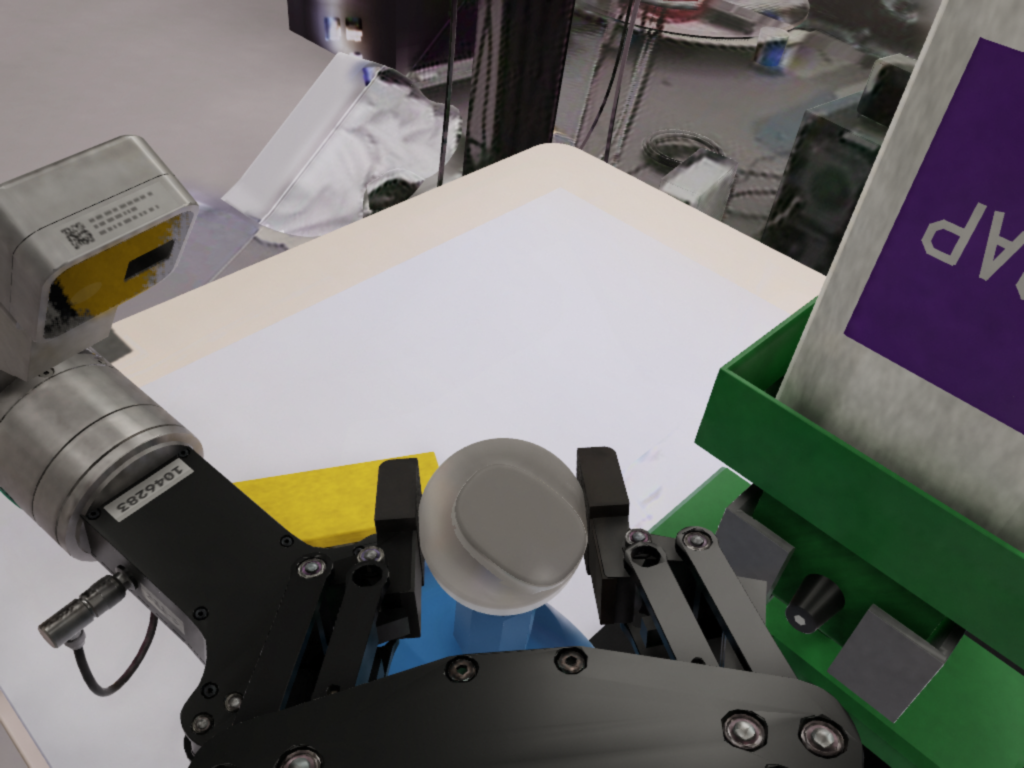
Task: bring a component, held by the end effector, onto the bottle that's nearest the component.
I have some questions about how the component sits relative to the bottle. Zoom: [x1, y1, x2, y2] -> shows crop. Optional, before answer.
[310, 360, 660, 710]
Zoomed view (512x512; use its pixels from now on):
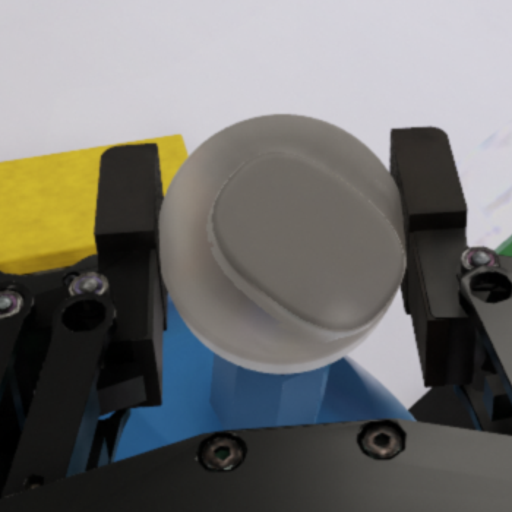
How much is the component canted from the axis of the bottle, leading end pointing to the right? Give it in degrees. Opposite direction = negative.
+1
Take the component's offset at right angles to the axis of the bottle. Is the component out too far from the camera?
Yes
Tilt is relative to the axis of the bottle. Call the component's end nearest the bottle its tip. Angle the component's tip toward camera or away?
toward
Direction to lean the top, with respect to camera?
Away from the camera.
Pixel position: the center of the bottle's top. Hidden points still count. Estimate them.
(277, 327)
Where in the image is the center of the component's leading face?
(282, 252)
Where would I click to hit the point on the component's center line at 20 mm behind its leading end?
(283, 223)
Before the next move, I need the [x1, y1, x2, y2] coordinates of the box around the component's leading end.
[164, 139, 399, 373]
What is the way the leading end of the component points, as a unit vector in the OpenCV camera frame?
[-0.02, 0.35, 0.94]
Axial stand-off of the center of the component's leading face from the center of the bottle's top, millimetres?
16.1 mm
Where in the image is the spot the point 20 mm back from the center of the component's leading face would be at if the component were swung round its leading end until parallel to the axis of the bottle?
(296, 158)
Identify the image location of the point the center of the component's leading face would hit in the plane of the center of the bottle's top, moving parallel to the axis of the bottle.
(272, 318)
